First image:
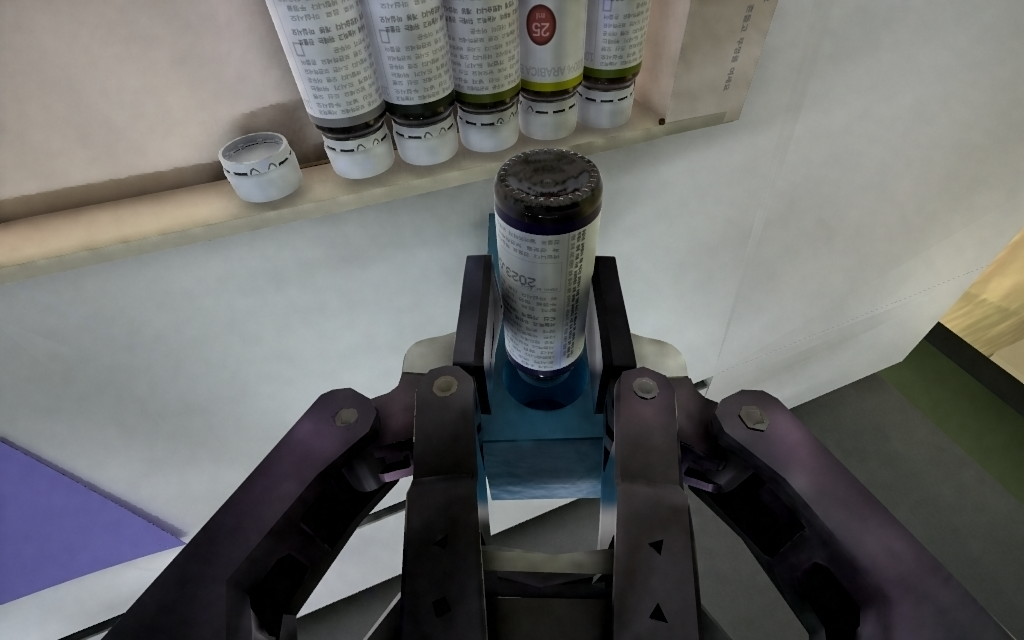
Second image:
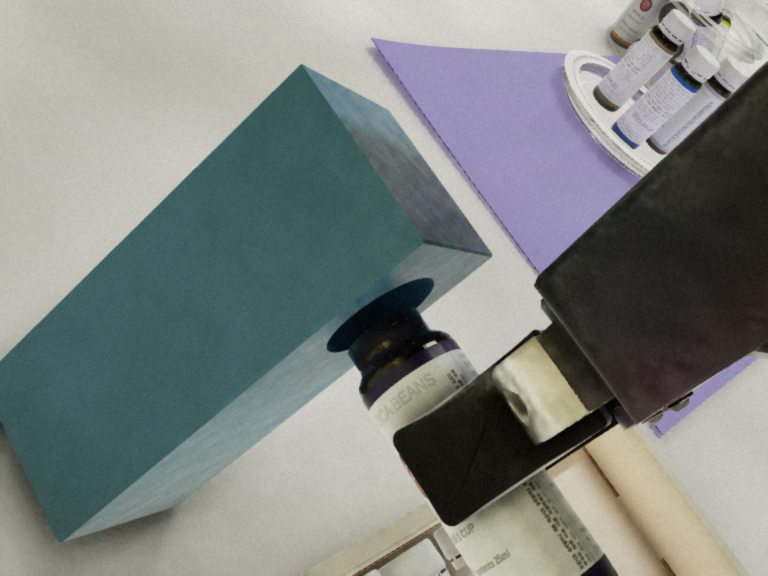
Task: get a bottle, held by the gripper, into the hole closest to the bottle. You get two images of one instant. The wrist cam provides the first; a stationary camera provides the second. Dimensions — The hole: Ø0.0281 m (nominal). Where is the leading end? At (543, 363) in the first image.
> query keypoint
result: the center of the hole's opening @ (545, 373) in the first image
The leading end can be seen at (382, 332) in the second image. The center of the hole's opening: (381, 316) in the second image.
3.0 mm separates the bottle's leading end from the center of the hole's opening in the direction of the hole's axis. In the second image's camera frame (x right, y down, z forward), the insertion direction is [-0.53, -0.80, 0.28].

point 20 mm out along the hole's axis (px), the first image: (545, 334)
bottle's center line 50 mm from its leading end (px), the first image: (546, 246)
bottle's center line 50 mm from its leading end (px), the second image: (515, 528)
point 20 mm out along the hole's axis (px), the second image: (430, 391)
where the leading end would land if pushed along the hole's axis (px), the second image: (375, 321)
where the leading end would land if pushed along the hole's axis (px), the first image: (543, 368)

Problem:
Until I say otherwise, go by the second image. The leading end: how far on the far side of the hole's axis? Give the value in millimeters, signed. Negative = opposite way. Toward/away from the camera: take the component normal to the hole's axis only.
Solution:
1

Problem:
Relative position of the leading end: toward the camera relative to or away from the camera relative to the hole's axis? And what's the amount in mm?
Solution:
away, 1 mm

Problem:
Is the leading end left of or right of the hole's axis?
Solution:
left

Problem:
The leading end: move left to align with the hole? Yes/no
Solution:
no

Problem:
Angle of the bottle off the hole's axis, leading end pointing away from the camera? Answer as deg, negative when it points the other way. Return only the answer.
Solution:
1

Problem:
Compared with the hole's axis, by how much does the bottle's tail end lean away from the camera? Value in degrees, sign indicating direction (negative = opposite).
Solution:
-1

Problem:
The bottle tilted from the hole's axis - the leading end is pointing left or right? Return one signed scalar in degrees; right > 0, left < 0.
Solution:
-1

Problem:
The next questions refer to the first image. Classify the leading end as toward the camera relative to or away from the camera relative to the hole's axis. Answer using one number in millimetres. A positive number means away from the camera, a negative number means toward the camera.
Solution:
2

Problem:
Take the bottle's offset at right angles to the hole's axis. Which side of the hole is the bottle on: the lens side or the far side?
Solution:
the far side
